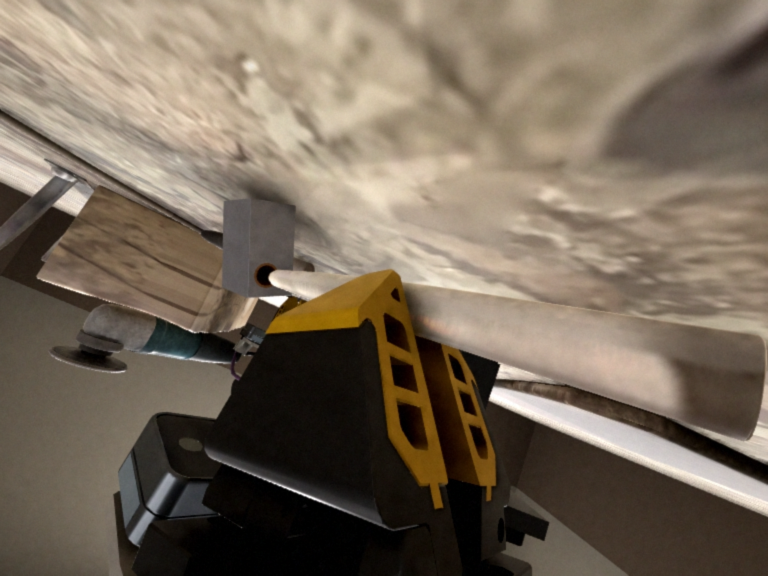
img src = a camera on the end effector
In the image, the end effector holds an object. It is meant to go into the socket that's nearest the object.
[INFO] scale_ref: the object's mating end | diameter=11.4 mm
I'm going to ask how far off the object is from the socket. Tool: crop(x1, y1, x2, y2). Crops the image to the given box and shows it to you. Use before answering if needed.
crop(230, 230, 340, 340)
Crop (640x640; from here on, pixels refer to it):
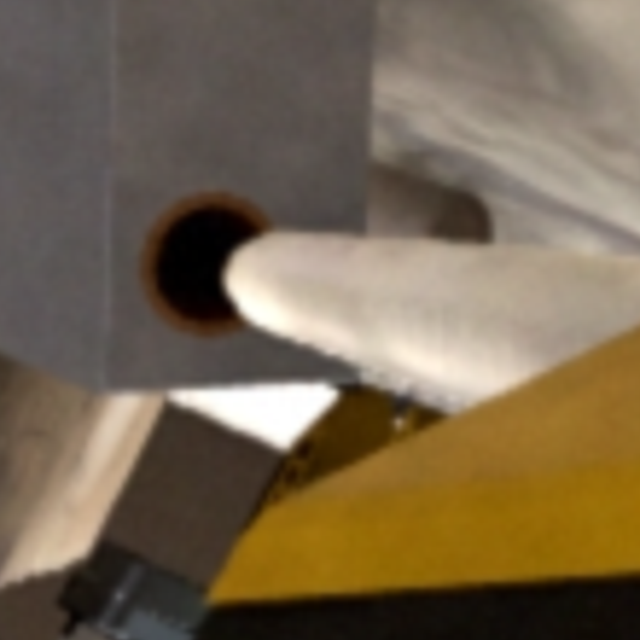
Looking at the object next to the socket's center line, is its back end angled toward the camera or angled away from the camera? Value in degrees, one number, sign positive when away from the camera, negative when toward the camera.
1
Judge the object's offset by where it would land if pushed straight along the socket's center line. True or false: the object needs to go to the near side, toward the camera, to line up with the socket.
False
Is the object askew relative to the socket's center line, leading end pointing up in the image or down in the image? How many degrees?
Down, 1°
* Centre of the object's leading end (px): (254, 274)
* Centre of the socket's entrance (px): (212, 265)
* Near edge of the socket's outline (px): (155, 249)
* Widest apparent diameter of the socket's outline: 119 px
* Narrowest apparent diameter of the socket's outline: 112 px
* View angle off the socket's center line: 26°
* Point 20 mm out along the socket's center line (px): (306, 290)
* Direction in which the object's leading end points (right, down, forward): [-0.72, -0.13, 0.68]
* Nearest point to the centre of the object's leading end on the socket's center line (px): (292, 286)
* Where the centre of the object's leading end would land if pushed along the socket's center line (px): (175, 253)
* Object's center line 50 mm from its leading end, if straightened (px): (557, 357)
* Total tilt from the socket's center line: 2°
